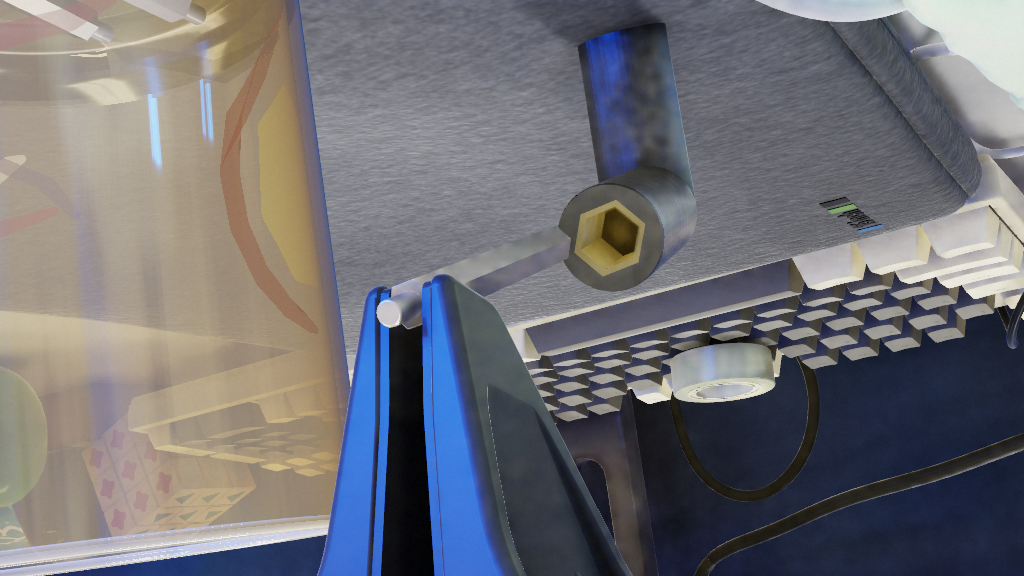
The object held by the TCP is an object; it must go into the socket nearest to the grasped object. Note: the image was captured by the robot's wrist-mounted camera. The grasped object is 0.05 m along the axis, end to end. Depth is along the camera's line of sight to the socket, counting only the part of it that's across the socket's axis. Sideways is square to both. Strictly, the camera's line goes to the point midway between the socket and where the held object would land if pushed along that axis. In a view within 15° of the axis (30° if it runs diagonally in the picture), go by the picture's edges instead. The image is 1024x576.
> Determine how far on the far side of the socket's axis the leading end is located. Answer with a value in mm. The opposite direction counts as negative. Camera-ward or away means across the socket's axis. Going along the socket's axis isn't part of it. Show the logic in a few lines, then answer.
Leading end at (553, 245), socket at (609, 238)
Gap along the axis ≈ 26.3 mm
Pushed straight in, it lands at (598, 221)
Its miss has a component of 0.8 px farther from the camera
Scale that way ≈ 6.16 px/mm
Offset = 0.8 / 6.16 = 0.1 mm
So: 0.1
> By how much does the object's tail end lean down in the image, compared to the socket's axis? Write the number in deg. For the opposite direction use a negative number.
-2
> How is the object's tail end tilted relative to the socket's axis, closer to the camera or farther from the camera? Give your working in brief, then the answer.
If it were straight, the object would be seen about 18° from end-on
It's seen about 21° from end-on
Its tail end leans 21 - 18 = 3° farther from the camera, so its leading end points closer to the camera
So: Farther
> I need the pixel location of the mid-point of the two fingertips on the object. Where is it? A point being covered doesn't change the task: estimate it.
(436, 296)
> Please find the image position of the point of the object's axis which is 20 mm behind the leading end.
(499, 267)
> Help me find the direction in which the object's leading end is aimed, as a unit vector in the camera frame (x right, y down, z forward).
[0.36, -0.17, 0.92]
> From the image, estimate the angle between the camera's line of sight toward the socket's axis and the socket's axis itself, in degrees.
15
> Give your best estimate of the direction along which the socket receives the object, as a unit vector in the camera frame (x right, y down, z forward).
[0.30, -0.18, 0.94]
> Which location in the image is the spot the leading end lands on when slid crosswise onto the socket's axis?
(566, 265)
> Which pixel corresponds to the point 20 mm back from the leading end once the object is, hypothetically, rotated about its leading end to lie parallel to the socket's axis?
(509, 268)
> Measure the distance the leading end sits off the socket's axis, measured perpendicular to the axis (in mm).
3.2
